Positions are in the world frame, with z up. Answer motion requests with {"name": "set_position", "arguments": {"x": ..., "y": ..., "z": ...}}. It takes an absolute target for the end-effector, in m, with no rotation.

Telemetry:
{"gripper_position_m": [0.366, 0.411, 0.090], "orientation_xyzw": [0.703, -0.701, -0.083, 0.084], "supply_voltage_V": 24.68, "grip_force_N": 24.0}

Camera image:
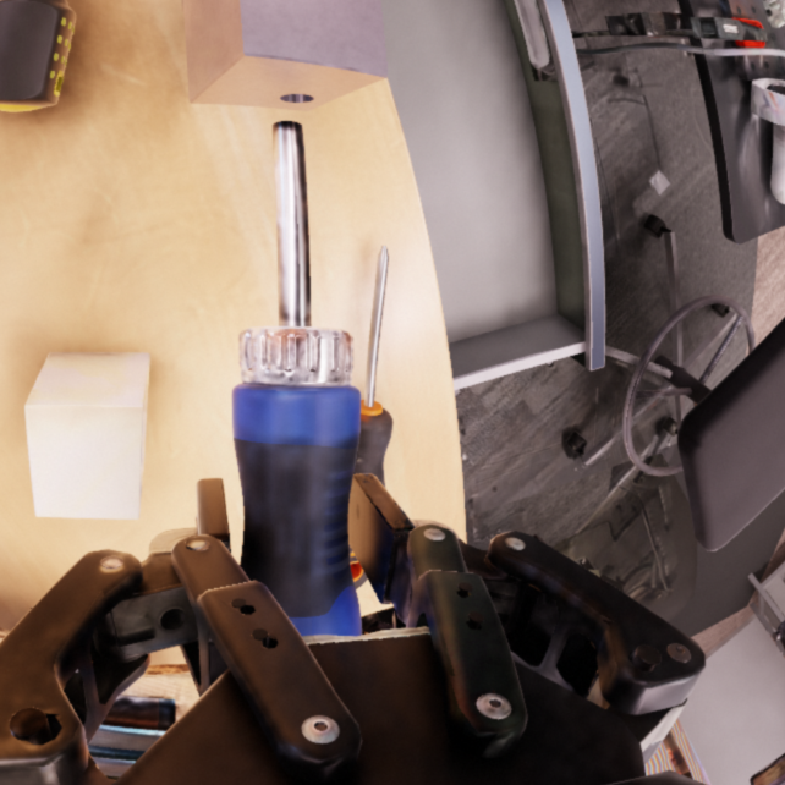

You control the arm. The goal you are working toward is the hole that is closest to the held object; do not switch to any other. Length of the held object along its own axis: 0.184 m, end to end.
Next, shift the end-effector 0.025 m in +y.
{"name": "set_position", "arguments": {"x": 0.366, "y": 0.436, "z": 0.090}}
